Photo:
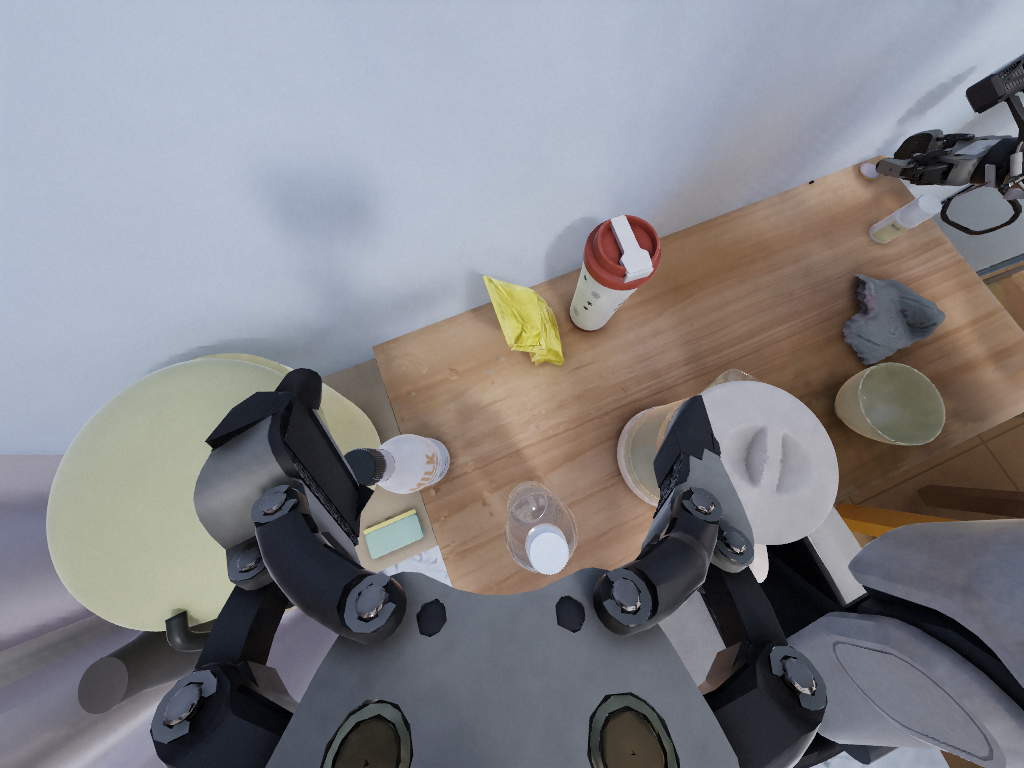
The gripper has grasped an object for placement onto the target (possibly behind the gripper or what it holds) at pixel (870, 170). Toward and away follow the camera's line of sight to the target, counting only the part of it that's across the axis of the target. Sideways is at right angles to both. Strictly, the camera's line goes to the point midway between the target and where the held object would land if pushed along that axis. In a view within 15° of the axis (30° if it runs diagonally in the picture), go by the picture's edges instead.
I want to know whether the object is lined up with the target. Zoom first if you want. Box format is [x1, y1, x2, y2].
[820, 120, 920, 220]
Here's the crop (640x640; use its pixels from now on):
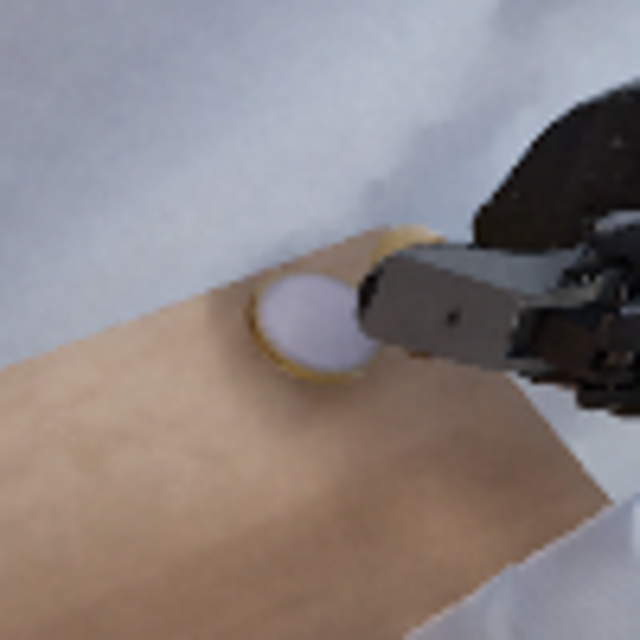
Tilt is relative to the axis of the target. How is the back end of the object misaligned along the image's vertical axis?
Tilted down
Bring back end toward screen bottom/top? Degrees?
Toward screen top, 16°
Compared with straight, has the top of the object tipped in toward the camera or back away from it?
It has tipped 5 degrees back away from the camera.
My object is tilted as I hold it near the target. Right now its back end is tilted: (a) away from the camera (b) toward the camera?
a
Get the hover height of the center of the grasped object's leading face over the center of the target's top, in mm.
19.9
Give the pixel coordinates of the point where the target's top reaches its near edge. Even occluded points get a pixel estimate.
[277, 354]
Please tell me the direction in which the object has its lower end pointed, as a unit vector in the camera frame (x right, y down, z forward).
[-0.24, 0.04, 0.97]
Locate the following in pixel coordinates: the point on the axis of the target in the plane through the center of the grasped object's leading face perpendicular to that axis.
[400, 258]
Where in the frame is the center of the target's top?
[320, 321]
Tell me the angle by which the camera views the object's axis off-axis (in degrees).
67
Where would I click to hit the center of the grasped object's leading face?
[416, 292]
